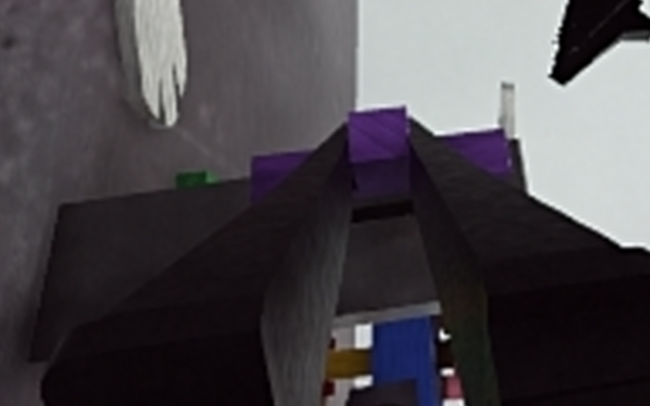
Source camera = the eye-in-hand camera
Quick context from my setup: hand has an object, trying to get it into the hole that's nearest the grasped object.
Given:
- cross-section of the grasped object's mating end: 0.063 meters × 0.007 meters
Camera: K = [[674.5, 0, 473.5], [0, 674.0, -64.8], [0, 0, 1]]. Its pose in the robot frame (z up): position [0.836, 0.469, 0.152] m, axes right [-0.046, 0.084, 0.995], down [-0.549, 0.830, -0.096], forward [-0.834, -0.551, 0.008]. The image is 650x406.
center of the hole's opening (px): [370, 206]
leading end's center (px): [388, 205]
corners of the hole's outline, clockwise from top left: [275, 205], [463, 178], [466, 206], [274, 235]
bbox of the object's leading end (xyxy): [296, 189, 478, 223]
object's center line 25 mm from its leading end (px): [386, 188]
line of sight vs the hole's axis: 16 degrees
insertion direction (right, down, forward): [0.05, 0.55, 0.83]
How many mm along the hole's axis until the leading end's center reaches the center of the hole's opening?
Unclear at this size: probably 0 to 14 mm. A closer look would help.
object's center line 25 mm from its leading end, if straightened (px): [376, 187]
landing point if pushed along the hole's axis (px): [392, 210]
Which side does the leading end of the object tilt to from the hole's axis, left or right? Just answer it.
left
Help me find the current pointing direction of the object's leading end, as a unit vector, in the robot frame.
[-0.99, -0.01, -0.12]
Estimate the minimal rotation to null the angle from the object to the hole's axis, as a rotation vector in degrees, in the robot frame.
[0, 7, -1]
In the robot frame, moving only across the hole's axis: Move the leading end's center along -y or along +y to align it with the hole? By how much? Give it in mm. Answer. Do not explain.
2 mm -y
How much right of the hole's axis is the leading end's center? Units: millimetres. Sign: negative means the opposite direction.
8
